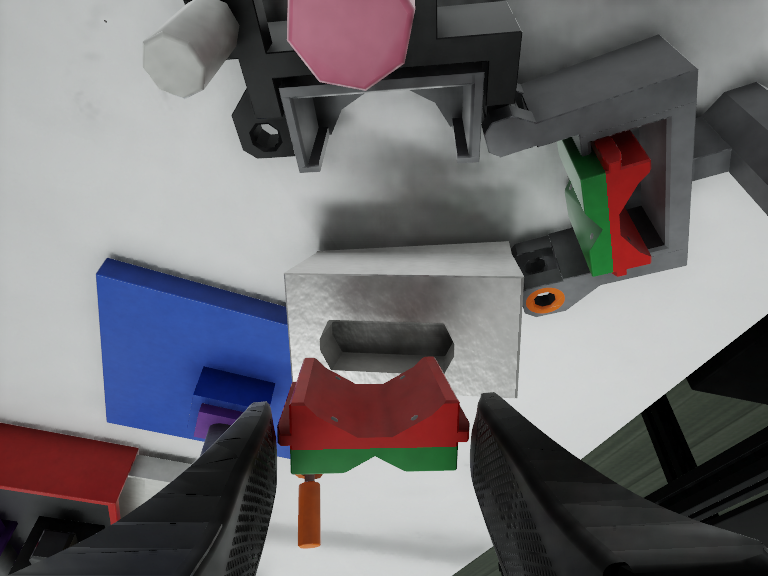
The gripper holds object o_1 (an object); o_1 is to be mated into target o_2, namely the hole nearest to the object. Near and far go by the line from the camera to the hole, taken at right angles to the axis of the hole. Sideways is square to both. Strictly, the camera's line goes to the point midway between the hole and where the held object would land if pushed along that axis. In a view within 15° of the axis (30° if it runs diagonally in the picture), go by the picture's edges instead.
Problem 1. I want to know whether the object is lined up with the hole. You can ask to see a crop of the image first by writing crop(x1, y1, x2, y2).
crop(210, 240, 520, 550)
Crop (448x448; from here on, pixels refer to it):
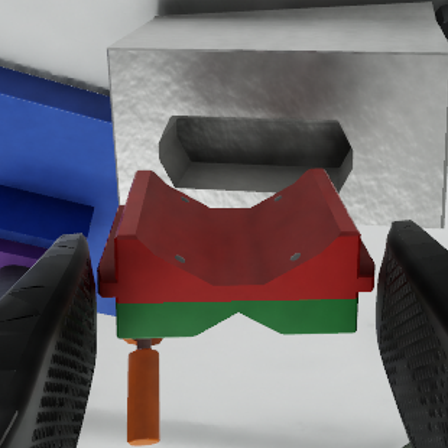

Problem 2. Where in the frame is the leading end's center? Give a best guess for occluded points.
(230, 209)

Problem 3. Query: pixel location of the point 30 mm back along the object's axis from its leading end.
(237, 270)

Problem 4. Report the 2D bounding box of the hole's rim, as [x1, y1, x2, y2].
[159, 115, 353, 195]

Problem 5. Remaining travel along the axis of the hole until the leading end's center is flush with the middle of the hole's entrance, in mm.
23.1 mm

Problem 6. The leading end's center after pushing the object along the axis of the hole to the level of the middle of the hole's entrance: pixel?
(247, 168)

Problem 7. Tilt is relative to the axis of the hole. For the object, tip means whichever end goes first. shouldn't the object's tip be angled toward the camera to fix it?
yes

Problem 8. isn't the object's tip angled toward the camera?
no

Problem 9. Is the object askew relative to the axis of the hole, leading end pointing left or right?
Left

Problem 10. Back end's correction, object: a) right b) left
b

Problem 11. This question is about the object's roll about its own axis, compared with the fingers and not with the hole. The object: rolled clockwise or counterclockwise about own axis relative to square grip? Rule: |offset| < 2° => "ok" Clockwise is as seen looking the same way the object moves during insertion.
ok

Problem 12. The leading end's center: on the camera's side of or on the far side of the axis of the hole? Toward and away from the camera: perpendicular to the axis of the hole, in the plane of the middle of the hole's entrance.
Far side

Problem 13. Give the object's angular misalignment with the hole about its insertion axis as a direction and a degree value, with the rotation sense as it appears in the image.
clockwise 2 deg

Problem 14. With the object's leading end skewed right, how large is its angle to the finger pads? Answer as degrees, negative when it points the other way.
0
